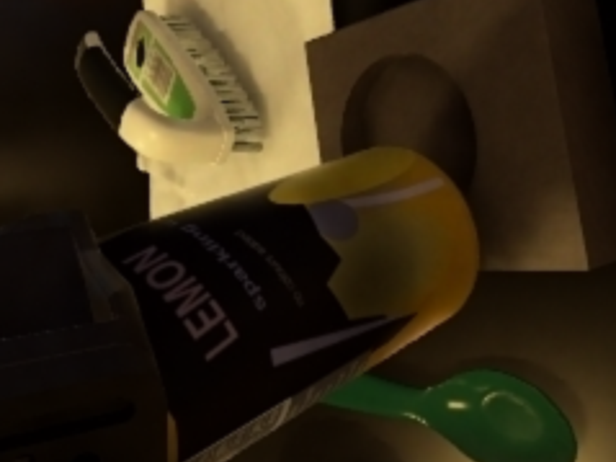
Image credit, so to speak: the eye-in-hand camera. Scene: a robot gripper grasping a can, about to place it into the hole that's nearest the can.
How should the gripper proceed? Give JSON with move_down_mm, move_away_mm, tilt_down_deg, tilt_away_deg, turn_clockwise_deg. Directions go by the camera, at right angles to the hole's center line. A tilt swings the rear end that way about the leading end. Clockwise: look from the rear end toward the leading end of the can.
{"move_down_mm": -27.0, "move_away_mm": 4.5, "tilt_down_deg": -9, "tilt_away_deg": 1, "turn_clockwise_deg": 0}

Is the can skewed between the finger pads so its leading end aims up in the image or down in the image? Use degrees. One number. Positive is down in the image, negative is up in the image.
0
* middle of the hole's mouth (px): (402, 142)
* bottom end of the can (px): (417, 226)
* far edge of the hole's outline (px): (342, 155)
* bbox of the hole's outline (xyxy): [341, 52, 476, 233]
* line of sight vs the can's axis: 43 deg
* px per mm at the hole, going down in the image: 3.1
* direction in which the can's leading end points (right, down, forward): [0.72, -0.18, 0.67]
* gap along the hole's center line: 4.5 mm
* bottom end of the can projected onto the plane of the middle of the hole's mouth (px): (426, 224)
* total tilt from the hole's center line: 9 deg
